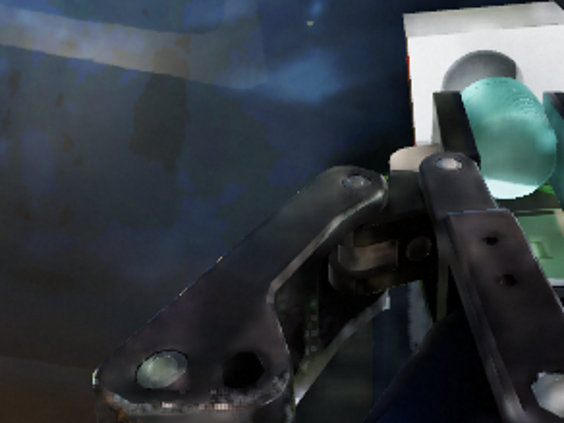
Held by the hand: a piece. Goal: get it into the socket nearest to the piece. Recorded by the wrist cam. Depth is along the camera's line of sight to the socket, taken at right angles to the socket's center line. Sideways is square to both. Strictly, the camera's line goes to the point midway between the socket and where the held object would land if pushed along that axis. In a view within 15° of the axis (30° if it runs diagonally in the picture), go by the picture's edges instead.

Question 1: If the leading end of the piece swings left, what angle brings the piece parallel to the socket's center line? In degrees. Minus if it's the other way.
+2

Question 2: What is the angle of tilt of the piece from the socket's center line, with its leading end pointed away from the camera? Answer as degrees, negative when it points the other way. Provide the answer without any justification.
-5

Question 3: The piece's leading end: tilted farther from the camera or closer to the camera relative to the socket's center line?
closer

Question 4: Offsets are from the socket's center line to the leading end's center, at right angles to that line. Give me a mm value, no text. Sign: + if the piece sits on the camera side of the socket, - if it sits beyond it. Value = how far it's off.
1.5

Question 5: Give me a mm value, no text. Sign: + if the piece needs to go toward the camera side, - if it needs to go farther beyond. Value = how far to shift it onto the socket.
-1.5

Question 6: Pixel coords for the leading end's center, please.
[495, 116]

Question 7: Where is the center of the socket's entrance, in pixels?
[483, 89]

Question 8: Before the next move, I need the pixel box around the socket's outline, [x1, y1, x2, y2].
[440, 49, 525, 128]

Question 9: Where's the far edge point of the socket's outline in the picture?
[497, 125]

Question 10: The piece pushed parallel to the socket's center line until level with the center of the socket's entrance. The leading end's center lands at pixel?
[482, 85]

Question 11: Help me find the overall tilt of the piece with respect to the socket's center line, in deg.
5 degrees
